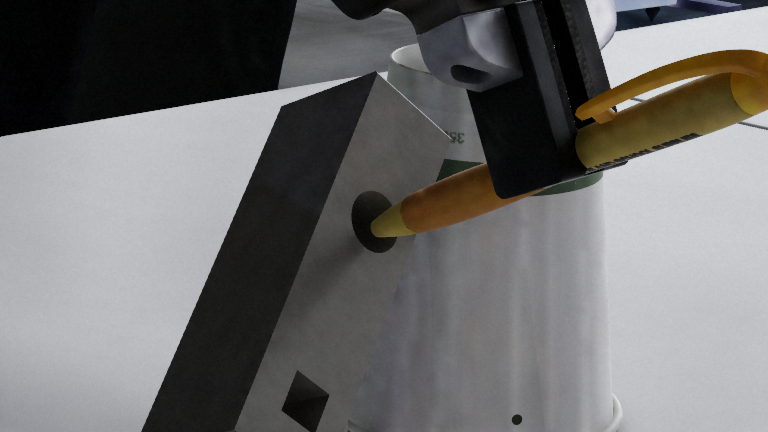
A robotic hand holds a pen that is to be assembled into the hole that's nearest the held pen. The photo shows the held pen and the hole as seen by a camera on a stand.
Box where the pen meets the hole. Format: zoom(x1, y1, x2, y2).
zoom(320, 170, 470, 320)
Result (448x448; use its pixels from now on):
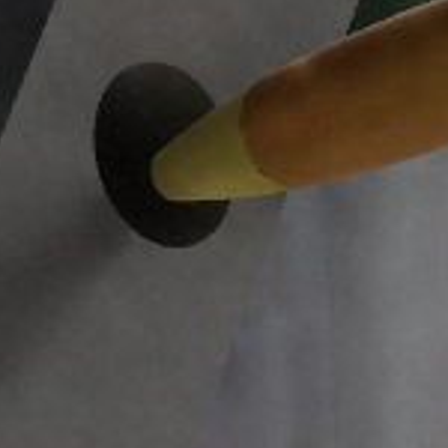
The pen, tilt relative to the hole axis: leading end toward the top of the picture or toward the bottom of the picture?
down
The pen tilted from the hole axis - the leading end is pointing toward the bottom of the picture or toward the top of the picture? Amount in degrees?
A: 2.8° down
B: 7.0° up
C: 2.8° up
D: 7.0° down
A
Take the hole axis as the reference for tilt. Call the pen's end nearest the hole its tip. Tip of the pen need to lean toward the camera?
Yes
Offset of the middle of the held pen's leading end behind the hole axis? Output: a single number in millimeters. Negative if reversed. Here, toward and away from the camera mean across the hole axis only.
-1.3
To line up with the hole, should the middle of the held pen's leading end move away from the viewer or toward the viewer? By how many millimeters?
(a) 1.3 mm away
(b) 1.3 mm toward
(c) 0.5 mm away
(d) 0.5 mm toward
a
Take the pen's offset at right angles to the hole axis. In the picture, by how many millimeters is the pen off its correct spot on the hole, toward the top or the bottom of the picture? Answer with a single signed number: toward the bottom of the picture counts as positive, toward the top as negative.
+1.7 mm
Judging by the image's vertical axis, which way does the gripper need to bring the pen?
Up
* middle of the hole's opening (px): (164, 154)
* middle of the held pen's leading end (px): (171, 175)
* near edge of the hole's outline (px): (98, 173)
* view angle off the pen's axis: 38.5°
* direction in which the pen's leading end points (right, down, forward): [-0.59, 0.22, 0.78]
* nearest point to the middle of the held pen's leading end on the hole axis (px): (176, 151)
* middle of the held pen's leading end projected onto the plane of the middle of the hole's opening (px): (159, 178)
